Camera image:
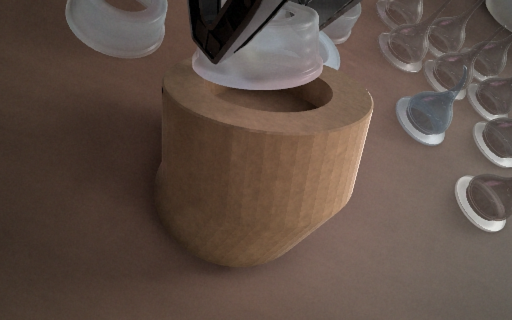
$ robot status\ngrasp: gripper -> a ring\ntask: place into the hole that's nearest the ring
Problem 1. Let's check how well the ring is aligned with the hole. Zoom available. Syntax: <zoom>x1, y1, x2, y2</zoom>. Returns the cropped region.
<zoom>150, 0, 400, 250</zoom>
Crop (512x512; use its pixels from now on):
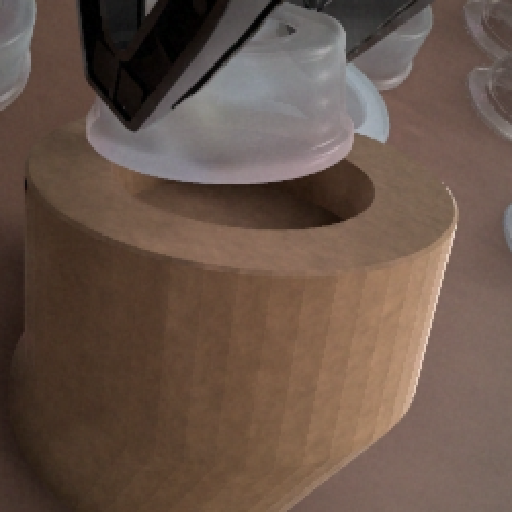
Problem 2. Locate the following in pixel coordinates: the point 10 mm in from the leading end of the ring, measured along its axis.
(222, 74)
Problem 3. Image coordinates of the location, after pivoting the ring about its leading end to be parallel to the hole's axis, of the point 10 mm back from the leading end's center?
(226, 74)
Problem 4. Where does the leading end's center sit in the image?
(220, 133)
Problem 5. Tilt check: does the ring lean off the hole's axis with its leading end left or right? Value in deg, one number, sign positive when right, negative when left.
4.1
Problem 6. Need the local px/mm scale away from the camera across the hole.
2.1
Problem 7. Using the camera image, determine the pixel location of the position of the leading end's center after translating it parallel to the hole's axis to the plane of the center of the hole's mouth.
(216, 170)
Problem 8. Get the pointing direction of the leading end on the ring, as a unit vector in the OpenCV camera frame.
[-0.03, 0.85, 0.52]
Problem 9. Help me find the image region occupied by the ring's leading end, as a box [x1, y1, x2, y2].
[86, 92, 353, 185]
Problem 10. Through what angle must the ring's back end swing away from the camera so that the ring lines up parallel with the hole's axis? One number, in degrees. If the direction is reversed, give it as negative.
0.9
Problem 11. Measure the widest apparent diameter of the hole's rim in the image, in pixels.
266
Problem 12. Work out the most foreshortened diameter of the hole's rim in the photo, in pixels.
98
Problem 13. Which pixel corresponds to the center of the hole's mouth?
(242, 173)
